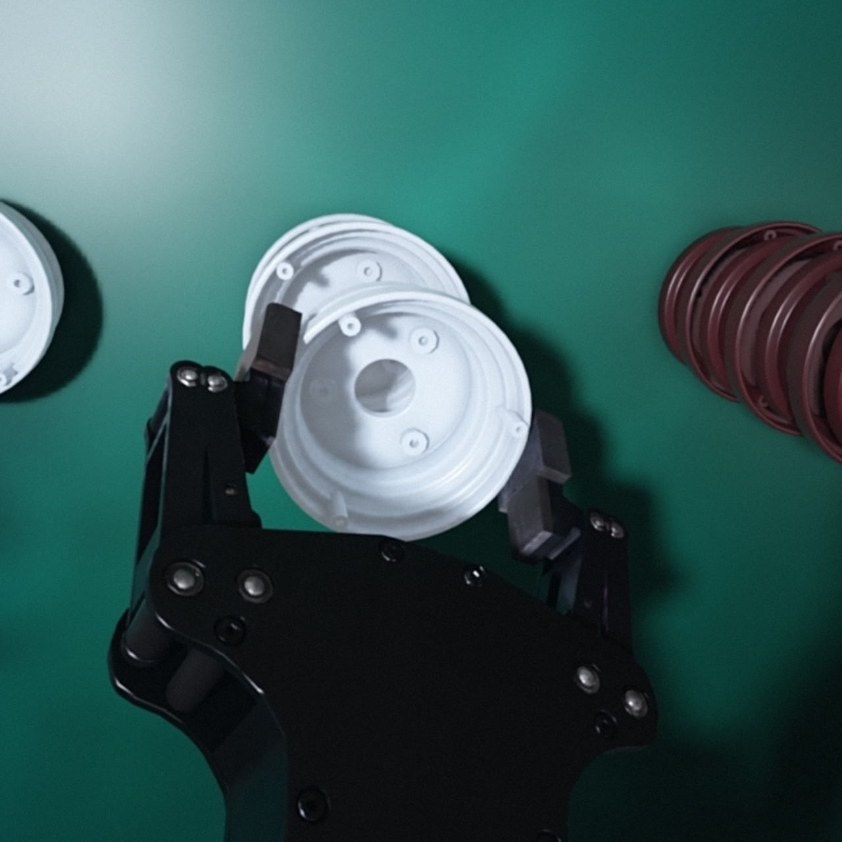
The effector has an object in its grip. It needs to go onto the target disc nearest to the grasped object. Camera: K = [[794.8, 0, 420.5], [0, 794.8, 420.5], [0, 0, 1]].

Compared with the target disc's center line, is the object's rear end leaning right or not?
Yes
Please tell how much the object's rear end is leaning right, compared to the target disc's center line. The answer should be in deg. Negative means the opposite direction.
2
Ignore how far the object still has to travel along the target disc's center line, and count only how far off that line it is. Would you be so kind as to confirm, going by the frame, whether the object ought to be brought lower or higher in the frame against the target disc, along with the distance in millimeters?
Higher, 9.4 mm
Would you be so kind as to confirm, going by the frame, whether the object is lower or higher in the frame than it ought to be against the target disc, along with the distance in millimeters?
Lower, 9.4 mm
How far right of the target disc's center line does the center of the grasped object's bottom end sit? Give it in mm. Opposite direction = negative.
4.5
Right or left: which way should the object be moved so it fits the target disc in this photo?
left
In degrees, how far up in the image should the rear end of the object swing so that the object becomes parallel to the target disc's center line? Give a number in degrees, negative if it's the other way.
4
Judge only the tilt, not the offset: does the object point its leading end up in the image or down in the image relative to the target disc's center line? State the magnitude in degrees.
Up, 4°
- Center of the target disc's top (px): (361,341)
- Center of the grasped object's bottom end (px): (383,384)
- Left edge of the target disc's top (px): (242,346)
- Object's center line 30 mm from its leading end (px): (405,429)
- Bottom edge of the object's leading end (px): (383,478)
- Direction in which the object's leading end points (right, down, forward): [-0.20, -0.37, 0.91]
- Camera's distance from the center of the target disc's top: 20.5 cm
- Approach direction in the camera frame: [-0.17, -0.31, 0.94]
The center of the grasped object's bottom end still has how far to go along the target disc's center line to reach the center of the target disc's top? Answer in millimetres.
Hard to tell when looking along the axis: probably 0 to 11 mm. A look from the side would help.
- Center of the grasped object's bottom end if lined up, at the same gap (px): (364,348)
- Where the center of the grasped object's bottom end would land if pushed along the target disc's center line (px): (379,376)
